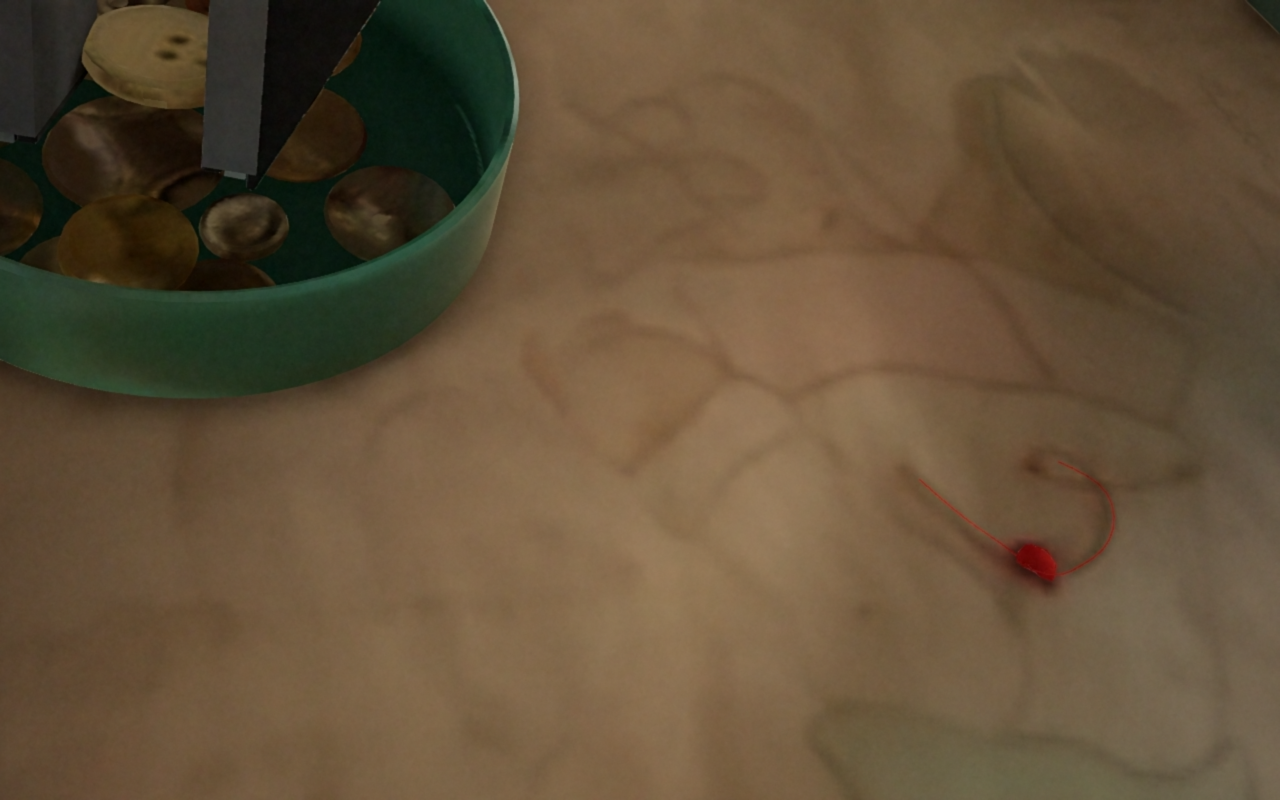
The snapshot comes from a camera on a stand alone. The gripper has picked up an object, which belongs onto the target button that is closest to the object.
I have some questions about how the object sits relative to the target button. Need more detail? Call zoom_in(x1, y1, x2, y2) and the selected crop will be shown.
zoom_in(0, 0, 500, 500)
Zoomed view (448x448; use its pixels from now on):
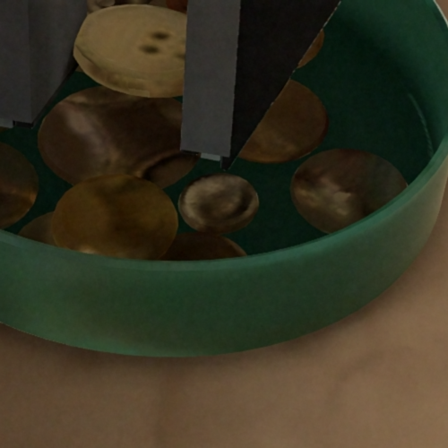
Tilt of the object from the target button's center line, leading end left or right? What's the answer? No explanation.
left
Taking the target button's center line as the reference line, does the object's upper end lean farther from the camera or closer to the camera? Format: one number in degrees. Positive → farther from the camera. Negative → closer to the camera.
6
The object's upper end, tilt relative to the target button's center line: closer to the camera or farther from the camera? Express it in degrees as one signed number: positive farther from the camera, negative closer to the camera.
6
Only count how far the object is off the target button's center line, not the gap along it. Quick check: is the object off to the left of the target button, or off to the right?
It's off to the right.
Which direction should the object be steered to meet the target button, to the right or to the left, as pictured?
It should be steered to the left.
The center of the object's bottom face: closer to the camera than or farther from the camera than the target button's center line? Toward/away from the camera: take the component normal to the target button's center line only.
farther
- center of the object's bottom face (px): (149, 63)
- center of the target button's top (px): (121, 132)
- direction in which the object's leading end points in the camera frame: [-0.23, 0.67, 0.71]
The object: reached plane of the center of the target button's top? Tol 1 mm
no
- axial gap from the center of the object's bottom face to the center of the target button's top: 9.9 mm
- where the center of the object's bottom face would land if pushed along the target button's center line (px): (152, 115)
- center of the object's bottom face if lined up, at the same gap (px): (116, 80)
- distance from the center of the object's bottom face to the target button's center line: 5.8 mm
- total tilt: 6 degrees
